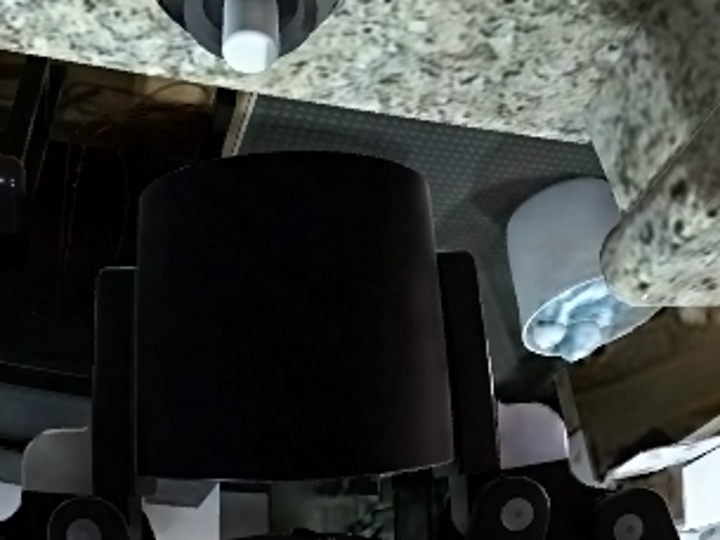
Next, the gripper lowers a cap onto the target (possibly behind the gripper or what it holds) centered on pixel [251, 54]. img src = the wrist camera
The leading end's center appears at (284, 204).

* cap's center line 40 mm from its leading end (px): (292, 431)
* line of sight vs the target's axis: 41°
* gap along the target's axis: 3.61 cm
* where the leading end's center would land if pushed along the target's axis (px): (277, 67)
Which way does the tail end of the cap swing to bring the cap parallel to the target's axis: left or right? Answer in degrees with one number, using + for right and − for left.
0
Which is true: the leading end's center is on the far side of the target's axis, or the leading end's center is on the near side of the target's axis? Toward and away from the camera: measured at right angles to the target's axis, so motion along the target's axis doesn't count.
far side
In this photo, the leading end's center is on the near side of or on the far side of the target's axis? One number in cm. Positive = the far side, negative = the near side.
0.39
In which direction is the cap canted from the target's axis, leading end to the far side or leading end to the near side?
near side
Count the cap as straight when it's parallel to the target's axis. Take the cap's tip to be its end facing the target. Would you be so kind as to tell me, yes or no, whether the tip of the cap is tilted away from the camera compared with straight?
No
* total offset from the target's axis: 0.66 cm
